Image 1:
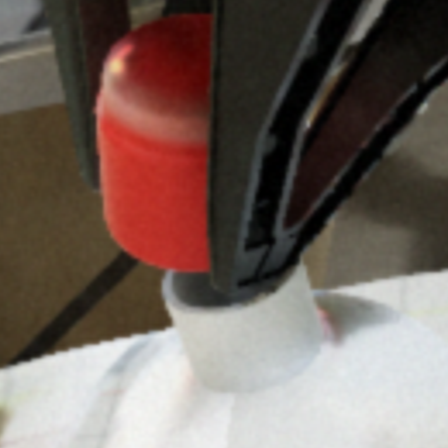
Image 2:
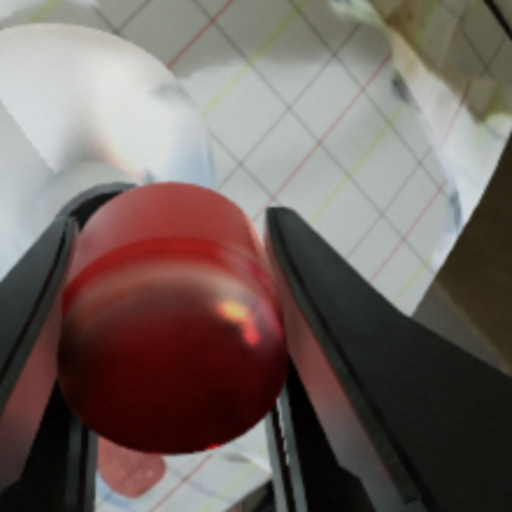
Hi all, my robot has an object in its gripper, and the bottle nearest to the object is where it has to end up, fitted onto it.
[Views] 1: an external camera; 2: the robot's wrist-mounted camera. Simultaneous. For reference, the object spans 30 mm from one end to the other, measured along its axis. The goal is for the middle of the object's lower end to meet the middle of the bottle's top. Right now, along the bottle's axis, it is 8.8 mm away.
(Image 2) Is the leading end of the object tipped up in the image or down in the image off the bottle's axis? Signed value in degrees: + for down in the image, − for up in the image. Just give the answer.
-5
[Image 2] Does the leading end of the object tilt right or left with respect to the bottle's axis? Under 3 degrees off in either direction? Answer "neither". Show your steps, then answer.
Leading end at (169, 266)
30 mm back along its center line: (173, 381)
If it were straight, that would be at (266, 351)
The difference has a component of 87.0 px left
At about 8.69 px/mm, that's 87.0 / 8.69 = 10.0 mm
Its rear end leans asin(10.0 / 30) = 19° that way, so its leading end points right
Final answer: Right
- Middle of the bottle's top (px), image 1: (229, 270)
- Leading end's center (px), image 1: (194, 213)
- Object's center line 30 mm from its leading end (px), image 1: (192, 57)
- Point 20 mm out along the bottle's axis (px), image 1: (192, 163)
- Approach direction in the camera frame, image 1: [0.34, 0.78, 0.53]
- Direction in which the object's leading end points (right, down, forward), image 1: [0.08, 0.67, 0.74]
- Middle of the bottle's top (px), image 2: (115, 249)
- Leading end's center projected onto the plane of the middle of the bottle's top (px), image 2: (150, 248)
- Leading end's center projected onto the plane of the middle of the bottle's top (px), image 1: (209, 258)
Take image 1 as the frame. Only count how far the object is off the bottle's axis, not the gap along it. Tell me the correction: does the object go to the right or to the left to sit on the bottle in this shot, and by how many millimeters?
To the right, 2.3 millimeters
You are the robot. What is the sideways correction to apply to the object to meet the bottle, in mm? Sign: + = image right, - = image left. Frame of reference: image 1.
+2.3 mm
